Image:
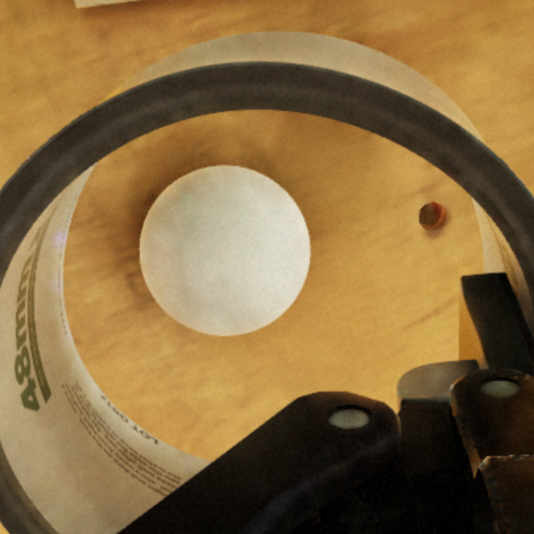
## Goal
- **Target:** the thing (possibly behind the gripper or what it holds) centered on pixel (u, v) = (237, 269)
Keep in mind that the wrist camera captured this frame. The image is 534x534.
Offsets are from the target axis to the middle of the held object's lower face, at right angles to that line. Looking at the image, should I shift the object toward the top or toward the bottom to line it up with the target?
Shift it toward the bottom of the image.

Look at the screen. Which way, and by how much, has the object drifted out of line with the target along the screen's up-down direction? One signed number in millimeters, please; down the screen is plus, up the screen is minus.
-6.7 mm

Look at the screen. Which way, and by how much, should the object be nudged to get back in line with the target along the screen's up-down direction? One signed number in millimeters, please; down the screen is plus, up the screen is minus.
+6.7 mm

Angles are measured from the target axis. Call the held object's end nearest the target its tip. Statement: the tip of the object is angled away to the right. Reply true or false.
true

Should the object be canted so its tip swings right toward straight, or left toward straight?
Left

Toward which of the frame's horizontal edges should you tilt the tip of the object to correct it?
Toward the bottom edge

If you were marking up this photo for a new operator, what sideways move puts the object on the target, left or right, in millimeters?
Left, 1.0 mm

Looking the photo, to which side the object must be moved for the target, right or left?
Left
